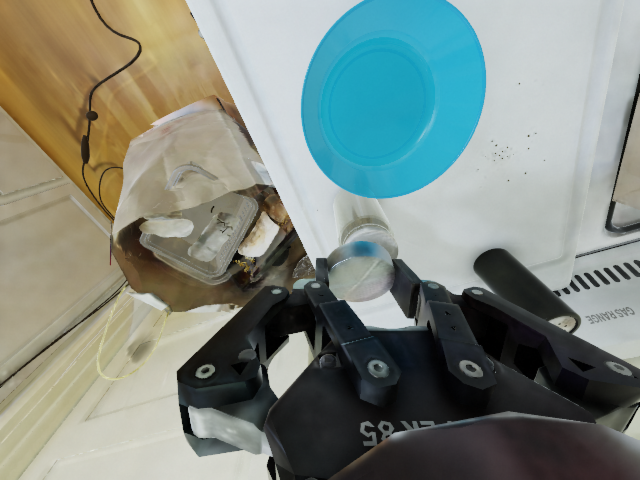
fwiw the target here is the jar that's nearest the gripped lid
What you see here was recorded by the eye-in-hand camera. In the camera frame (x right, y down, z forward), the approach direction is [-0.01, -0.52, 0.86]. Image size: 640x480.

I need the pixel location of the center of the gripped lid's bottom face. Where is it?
[357, 265]

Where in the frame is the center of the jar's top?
[370, 255]

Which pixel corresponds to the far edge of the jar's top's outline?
[376, 275]

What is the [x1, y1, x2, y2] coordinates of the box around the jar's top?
[343, 231, 398, 276]

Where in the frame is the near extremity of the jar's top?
[365, 231]

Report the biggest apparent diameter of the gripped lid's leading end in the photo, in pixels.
67

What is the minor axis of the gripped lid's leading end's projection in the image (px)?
46

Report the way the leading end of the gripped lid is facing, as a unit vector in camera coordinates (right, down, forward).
[-0.01, -0.65, 0.76]

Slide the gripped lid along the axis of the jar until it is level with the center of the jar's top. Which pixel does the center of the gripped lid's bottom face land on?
[356, 258]

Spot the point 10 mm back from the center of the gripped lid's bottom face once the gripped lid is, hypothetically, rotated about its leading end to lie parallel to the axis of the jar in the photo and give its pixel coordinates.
[359, 275]

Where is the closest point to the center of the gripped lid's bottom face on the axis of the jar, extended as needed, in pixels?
[373, 261]

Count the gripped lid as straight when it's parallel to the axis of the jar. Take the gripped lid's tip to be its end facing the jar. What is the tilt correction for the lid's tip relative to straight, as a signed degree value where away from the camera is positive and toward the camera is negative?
+9°

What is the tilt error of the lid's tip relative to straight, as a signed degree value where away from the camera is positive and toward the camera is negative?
-9°

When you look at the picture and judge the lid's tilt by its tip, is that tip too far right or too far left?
The tip is too far right.

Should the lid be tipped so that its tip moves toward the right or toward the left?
Its tip should move toward the left.

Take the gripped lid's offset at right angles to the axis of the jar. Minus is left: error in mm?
-10.5 mm
